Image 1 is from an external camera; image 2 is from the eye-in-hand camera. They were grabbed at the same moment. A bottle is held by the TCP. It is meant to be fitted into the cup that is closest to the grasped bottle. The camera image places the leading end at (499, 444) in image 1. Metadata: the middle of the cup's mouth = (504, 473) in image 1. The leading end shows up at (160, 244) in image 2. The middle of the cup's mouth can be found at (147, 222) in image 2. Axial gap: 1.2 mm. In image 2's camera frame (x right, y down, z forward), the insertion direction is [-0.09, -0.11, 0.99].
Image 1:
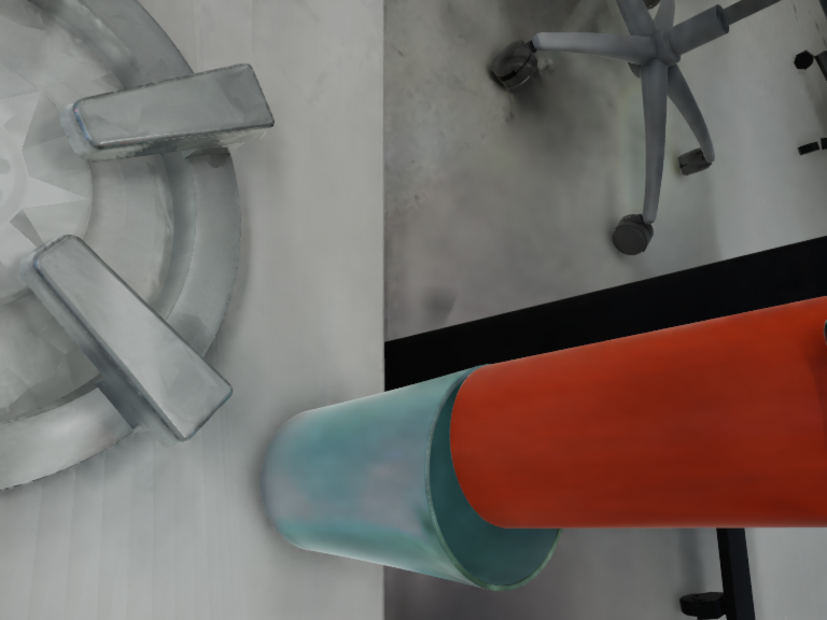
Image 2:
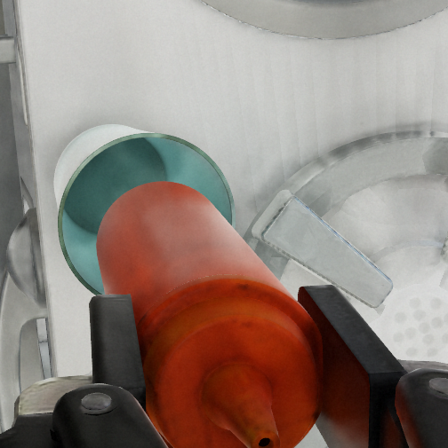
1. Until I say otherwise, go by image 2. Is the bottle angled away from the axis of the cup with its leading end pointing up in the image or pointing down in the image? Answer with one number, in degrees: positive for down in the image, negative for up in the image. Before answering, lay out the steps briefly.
Leading end at (160, 244)
50 mm back along its center line: (193, 309)
If it were straight, that would be at (208, 300)
The difference has a component of 9.0 px down in the image
At about 4.69 px/mm, that's 9.0 / 4.69 = 1.9 mm
Its back end leans asin(1.9 / 50) = 2° that way, so its leading end points up in the image
Answer: -2
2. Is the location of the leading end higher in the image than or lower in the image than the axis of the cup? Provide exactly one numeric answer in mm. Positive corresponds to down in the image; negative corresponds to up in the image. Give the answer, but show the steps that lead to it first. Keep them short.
Leading end at (160, 244), cup at (147, 222)
Gap along the axis ≈ 1.2 mm
Pushed straight in, it lands at (160, 243)
Its miss has a component of 20.8 px down in the image
Scale that way ≈ 3.74 px/mm
Offset = 20.8 / 3.74 = 5.6 mm
Answer: 5.6
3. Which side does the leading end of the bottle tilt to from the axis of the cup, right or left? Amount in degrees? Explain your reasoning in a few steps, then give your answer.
Leading end at (160, 244)
50 mm back along its center line: (193, 309)
If it were straight, that would be at (208, 300)
The difference has a component of 14.4 px left
At about 4.75 px/mm, that's 14.4 / 4.75 = 3.0 mm
Its back end leans asin(3.0 / 50) = 3° that way, so its leading end points right
Answer: right, 3 degrees
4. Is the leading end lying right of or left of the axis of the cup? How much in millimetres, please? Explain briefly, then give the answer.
Leading end at (160, 244), cup at (147, 222)
Gap along the axis ≈ 1.2 mm
Pushed straight in, it lands at (160, 243)
Its miss has a component of 12.6 px right
Scale that way ≈ 3.76 px/mm
Offset = 12.6 / 3.76 = 3.4 mm
Answer: right, 3.4 mm
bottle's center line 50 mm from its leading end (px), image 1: (742, 419)
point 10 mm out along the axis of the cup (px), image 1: (542, 471)
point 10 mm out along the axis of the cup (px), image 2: (154, 230)
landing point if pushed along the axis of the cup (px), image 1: (495, 444)
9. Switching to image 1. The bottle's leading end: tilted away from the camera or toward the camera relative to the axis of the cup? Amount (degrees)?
toward, 4 degrees
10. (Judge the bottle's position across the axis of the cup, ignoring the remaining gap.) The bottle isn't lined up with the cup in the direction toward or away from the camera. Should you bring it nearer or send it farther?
Farther
